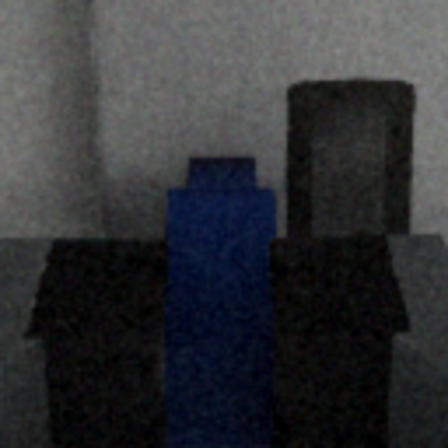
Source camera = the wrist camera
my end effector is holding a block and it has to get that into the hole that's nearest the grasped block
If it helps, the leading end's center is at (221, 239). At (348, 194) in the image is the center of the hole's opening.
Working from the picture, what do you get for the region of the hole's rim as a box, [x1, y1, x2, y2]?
[310, 104, 389, 280]
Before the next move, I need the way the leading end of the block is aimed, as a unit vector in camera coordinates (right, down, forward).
[-0.01, -0.35, 0.94]
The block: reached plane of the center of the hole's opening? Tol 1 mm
yes
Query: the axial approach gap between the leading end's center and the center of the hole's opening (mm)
0.5 mm
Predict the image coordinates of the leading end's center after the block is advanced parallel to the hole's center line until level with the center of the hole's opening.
(221, 236)
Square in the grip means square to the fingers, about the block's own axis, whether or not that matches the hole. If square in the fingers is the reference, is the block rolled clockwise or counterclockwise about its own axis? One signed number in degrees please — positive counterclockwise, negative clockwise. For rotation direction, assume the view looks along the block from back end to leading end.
-1
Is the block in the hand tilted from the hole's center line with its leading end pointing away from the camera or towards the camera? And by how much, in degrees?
towards, 1 degree
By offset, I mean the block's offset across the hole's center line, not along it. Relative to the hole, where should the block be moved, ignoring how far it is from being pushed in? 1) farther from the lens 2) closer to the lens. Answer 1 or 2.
2
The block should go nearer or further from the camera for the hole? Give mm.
Nearer, 4.0 mm.
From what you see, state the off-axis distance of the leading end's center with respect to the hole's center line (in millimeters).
13.7 mm
